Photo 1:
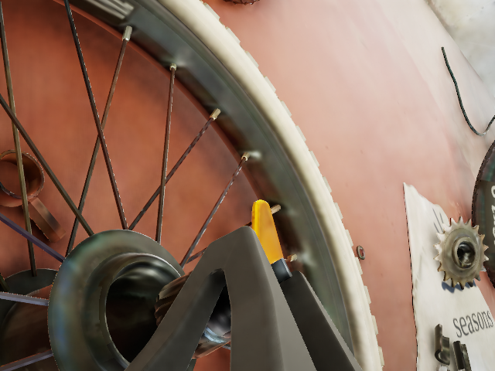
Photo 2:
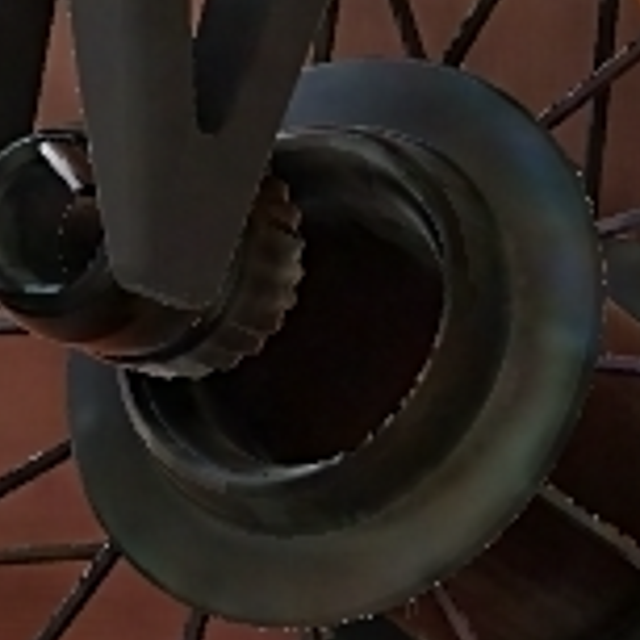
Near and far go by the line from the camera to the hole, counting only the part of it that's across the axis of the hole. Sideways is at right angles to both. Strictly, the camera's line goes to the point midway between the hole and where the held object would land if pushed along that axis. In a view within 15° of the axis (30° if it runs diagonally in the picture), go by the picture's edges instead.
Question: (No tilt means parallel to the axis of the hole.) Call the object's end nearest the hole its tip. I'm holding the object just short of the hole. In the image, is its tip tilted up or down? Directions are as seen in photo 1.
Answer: Down

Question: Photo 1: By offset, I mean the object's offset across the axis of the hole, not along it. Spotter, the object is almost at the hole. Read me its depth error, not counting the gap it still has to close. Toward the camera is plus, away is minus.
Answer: -2.0 mm

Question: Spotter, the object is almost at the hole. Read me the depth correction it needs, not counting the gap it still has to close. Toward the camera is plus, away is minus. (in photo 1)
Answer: +2.0 mm

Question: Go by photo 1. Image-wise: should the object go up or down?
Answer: Up

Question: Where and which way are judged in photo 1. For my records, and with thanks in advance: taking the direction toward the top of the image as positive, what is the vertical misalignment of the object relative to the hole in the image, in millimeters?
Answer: -5.0 mm

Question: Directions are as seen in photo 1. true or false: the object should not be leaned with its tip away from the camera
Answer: false

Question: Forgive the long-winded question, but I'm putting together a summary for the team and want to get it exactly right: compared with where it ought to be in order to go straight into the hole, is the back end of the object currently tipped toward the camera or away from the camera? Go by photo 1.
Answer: Away

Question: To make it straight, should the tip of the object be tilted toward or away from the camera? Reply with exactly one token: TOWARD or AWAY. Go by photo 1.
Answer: AWAY
